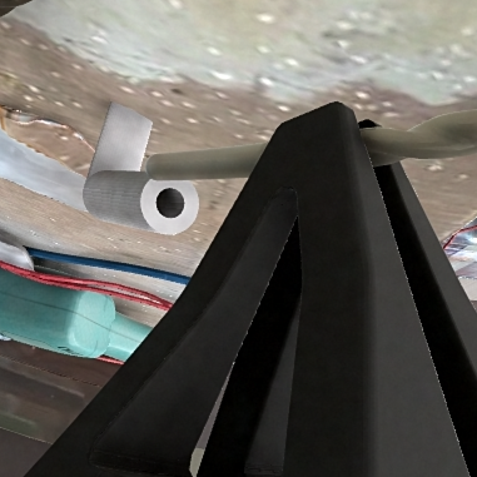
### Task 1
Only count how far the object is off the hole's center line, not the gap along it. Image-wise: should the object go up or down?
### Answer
Down
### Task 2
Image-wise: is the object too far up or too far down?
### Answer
Too far up
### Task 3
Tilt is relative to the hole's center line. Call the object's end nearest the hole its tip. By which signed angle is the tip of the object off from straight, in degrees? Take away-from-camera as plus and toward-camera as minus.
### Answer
-5°
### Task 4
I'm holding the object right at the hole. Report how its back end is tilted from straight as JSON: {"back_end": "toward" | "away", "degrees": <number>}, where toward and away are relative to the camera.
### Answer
{"back_end": "away", "degrees": 5}
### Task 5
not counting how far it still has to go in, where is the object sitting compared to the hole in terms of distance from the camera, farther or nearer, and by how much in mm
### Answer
nearer, 5.5 mm
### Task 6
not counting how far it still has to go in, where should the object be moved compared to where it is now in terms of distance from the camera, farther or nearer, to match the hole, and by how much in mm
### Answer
farther, 5.5 mm
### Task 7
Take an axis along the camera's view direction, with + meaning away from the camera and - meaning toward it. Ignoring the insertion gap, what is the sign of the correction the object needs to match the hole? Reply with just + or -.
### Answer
+
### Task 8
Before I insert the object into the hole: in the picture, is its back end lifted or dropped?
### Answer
Lifted
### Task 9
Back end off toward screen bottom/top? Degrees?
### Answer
Toward screen top, 2°
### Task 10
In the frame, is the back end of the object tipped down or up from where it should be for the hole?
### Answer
up
